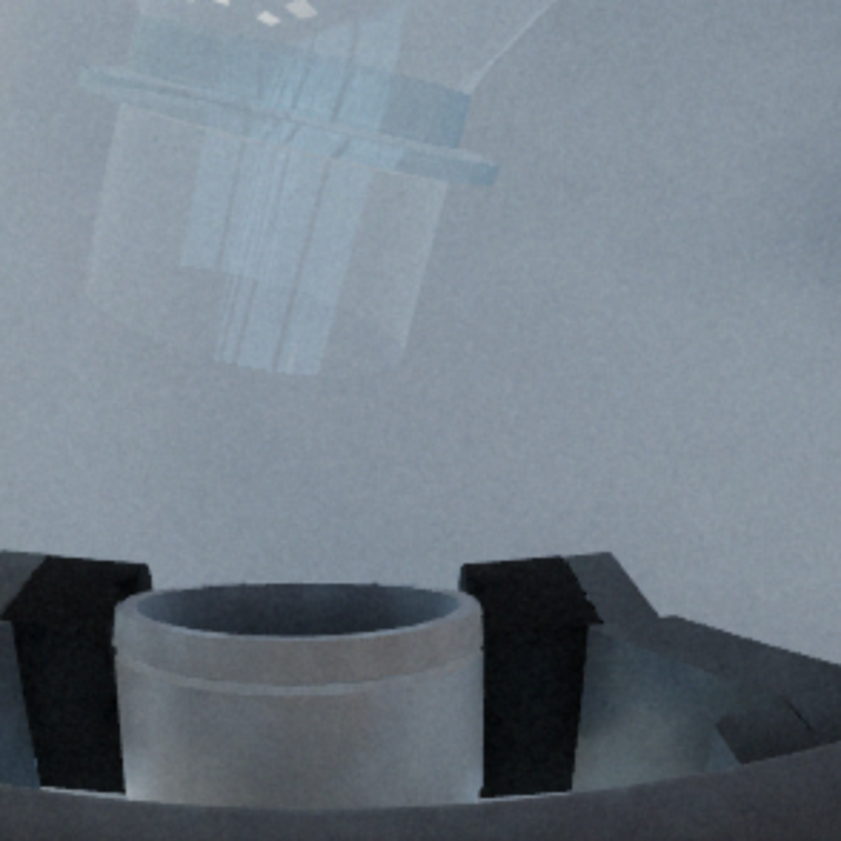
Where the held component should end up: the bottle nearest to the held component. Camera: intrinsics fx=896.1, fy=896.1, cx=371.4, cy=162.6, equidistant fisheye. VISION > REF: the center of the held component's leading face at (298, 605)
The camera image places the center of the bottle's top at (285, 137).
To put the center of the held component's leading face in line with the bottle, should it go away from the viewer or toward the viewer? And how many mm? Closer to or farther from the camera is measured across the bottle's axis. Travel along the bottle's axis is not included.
Unclear from this view: probably between 5 mm toward and 5 mm away. I'd look again from closer, or from another side.

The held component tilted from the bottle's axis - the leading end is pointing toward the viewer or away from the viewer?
away

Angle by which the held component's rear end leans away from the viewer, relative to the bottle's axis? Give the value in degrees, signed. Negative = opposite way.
-24

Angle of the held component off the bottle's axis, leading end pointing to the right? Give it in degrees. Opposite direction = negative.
-14

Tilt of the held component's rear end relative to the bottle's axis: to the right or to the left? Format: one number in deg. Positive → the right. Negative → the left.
14

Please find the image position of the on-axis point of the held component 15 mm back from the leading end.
(302, 766)

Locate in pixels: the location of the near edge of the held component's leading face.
(280, 642)

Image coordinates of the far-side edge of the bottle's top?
(299, 129)

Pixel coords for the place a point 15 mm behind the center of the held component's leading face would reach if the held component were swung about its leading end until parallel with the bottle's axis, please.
(264, 730)

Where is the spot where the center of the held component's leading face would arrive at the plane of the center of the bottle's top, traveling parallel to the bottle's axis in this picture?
(409, 170)
